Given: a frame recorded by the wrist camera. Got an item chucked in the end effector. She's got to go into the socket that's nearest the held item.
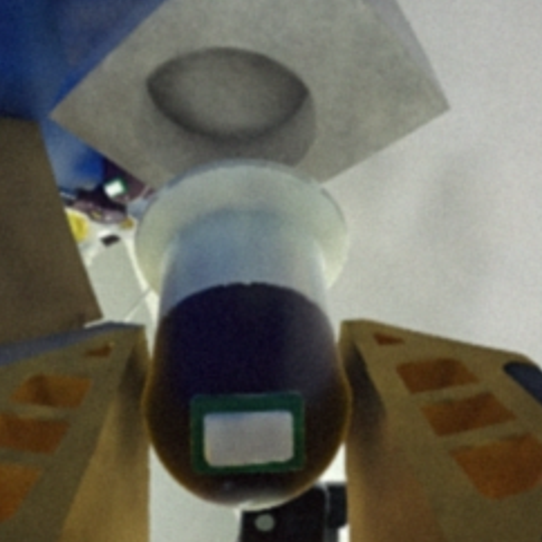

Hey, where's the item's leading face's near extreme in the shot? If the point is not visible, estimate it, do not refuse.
(246, 156)
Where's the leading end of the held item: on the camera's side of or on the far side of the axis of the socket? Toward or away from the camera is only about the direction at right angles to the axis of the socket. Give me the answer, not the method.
Far side
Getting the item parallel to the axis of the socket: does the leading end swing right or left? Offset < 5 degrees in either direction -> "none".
none
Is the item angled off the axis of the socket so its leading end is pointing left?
Yes
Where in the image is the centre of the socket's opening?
(223, 126)
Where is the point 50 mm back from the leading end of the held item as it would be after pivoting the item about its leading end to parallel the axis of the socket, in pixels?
(232, 470)
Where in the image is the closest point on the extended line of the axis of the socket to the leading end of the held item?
(216, 229)
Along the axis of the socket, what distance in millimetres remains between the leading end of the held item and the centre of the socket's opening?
33.5 mm
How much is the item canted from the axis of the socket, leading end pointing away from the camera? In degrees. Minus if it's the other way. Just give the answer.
16
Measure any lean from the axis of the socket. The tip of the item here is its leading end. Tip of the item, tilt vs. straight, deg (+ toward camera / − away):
-16°
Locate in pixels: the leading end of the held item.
(241, 249)
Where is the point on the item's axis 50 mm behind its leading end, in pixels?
(248, 447)
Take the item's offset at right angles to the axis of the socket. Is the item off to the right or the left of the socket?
It's off to the right.
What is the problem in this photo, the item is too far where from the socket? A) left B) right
B
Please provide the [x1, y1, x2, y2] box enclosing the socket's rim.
[131, 46, 317, 187]
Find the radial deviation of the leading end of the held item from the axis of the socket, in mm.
9.4 mm
